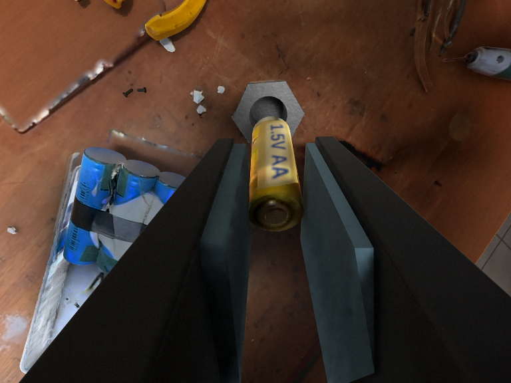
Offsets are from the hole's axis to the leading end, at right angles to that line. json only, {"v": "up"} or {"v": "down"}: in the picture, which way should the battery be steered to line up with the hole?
{"v": "up"}
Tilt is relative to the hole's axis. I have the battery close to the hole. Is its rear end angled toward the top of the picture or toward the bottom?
Bottom
